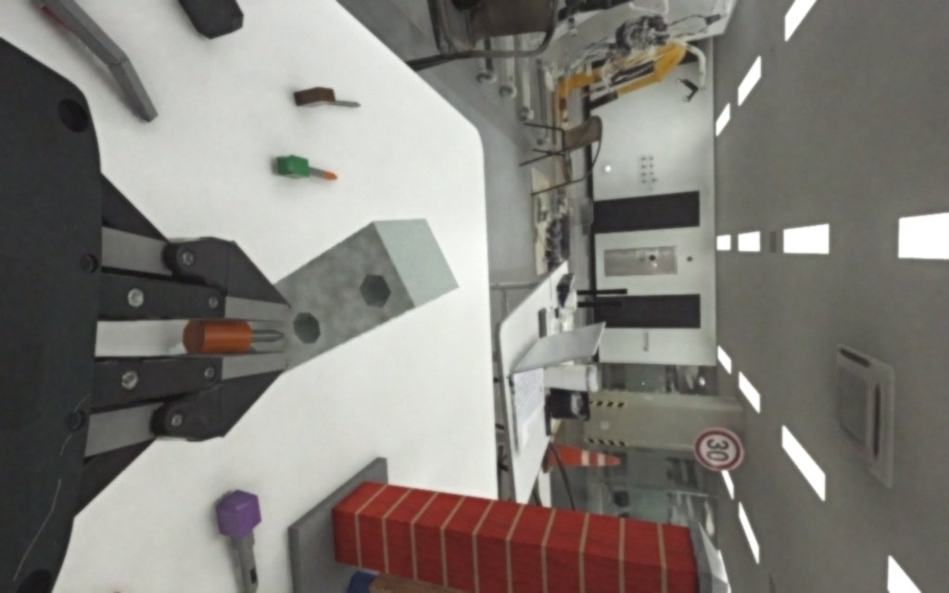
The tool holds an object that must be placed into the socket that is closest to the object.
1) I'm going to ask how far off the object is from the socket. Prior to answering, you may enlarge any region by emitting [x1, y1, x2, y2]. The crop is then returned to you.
[150, 250, 330, 430]
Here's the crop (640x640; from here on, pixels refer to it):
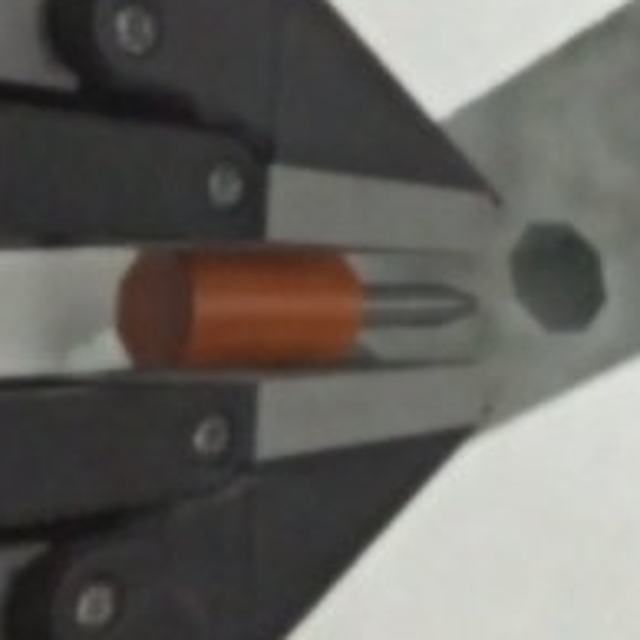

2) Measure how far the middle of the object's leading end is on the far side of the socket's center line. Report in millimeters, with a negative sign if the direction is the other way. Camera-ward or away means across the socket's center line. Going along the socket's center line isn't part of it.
9.4

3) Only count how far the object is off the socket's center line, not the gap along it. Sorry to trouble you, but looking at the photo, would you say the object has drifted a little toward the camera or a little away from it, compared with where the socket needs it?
away

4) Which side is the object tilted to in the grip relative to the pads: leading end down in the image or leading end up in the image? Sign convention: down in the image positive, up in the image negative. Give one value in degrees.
0

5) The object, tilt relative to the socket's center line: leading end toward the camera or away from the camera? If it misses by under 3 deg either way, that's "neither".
neither

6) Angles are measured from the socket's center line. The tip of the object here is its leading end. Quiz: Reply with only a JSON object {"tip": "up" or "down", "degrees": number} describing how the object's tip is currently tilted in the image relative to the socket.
{"tip": "down", "degrees": 16}

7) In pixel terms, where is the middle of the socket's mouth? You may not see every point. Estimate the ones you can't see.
(557, 277)

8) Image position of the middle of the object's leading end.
(475, 304)

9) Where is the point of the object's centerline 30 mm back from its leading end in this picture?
(224, 308)

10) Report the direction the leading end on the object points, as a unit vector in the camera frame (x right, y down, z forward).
[0.43, 0.07, 0.90]

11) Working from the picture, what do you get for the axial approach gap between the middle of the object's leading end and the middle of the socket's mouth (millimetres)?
3.8 mm

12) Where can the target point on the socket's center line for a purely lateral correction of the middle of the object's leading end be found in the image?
(534, 286)

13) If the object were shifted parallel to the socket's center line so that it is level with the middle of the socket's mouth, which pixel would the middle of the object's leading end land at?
(498, 295)

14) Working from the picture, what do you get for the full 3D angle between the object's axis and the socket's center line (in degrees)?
16 deg
